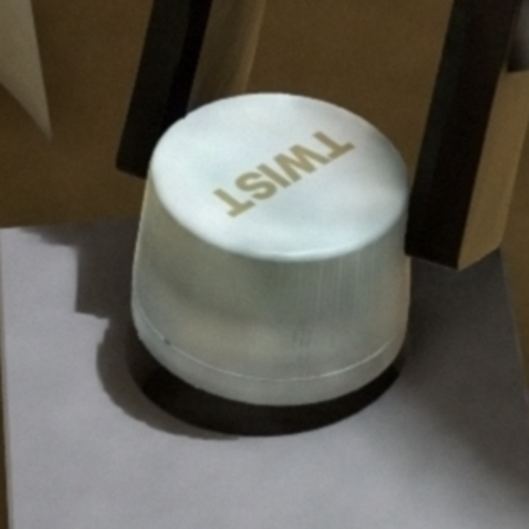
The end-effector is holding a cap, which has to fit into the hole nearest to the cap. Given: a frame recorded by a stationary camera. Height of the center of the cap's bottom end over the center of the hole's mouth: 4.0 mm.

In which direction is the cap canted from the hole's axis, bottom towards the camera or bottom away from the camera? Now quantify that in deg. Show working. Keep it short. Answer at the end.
If it were straight, the cap would be seen about 48° from end-on
It's seen about 47° from end-on
Its tail end leans 48 - 47 = 1° towards the camera, so its bottom points away from the camera
So: 1° away
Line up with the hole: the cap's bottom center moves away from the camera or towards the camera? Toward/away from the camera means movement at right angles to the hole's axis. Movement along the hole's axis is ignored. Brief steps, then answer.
Bottom at (269, 311), hole at (267, 340)
Gap along the axis ≈ 4.0 mm
Pushed straight in, it lands at (271, 336)
Its miss has a component of 3.9 px away from the camera
Scale that way ≈ 5.7 px/mm
Offset = 3.9 / 5.7 = 0.7 mm
So: towards
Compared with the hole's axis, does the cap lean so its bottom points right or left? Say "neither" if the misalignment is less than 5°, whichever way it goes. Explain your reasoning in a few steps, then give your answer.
Bottom at (269, 311)
20 mm back along its center line: (282, 182)
If it were straight, that would be at (260, 180)
The difference has a component of 21.5 px right
At about 8.79 px/mm, that's 21.5 / 8.79 = 2.4 mm
Its tail end leans asin(2.4 / 20) = 7° that way, so its bottom points left
So: left
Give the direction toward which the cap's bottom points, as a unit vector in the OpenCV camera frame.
[-0.09, 0.74, 0.66]
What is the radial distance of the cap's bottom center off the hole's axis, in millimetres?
0.8
